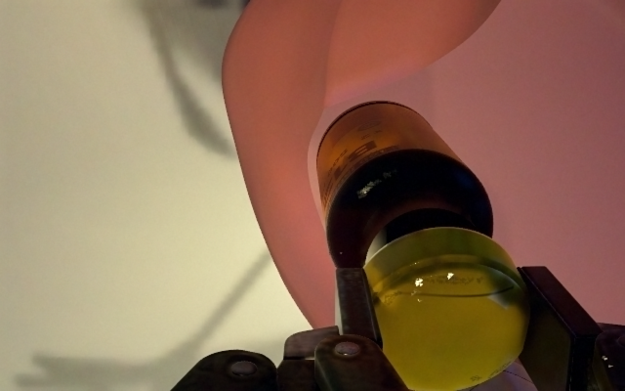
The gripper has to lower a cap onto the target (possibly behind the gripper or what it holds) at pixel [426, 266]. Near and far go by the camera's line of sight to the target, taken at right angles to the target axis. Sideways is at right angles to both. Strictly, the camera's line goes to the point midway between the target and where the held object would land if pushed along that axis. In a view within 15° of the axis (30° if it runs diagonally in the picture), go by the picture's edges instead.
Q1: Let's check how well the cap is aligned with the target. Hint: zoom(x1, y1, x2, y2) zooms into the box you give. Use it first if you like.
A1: zoom(320, 91, 620, 391)
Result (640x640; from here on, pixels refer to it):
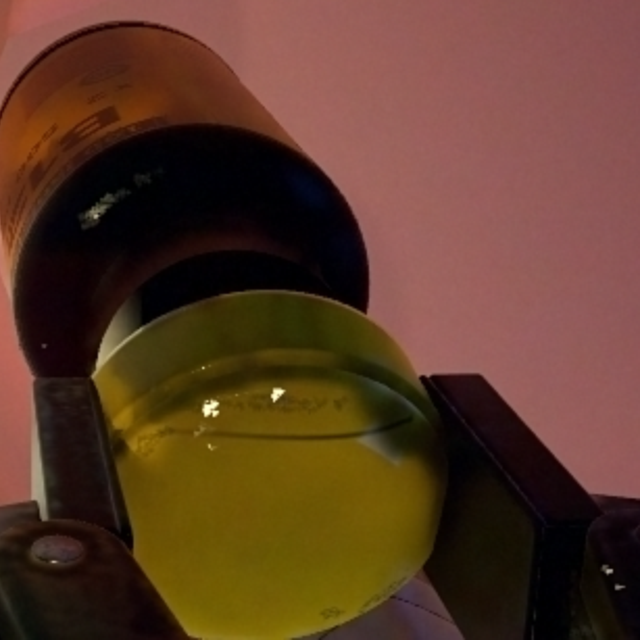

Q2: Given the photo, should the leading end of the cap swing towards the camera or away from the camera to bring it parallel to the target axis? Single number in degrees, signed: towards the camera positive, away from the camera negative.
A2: -14

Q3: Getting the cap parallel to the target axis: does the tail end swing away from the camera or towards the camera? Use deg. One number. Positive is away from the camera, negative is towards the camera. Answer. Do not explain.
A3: -14

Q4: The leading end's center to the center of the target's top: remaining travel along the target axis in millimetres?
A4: 9.2 mm

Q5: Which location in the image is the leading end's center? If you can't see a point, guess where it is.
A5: (245, 431)

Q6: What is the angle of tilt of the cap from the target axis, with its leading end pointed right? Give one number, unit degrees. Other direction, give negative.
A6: 6

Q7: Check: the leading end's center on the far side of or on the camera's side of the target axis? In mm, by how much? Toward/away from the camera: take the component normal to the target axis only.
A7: far side, 2.9 mm

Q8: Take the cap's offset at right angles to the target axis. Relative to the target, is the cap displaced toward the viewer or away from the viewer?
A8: Away from the viewer

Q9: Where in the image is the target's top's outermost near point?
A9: (175, 261)

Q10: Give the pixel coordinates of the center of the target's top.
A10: (227, 374)

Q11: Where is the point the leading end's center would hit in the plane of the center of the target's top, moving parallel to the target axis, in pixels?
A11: (230, 397)

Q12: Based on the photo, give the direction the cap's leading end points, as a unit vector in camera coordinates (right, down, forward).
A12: [-0.04, -0.55, 0.83]

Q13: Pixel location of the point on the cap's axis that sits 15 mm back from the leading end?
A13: (271, 526)
